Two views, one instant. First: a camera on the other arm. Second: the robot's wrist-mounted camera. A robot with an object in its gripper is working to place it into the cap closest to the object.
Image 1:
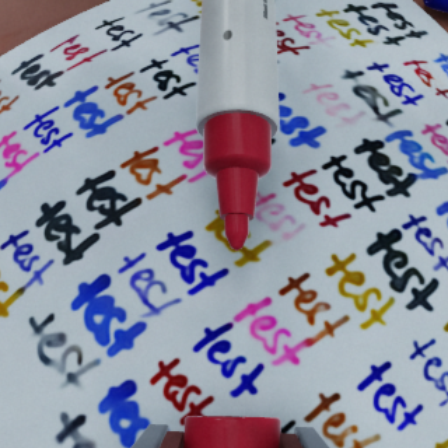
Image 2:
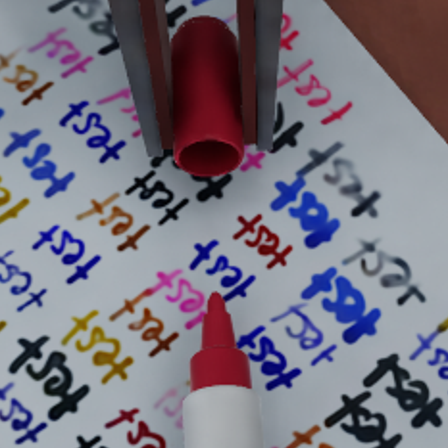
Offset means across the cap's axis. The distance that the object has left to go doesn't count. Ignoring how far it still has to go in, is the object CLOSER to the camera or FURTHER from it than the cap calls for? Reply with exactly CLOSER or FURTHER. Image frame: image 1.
FURTHER
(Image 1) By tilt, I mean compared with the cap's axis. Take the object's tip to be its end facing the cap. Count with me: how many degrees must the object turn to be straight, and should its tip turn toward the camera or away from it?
8.0 degrees, toward the camera.
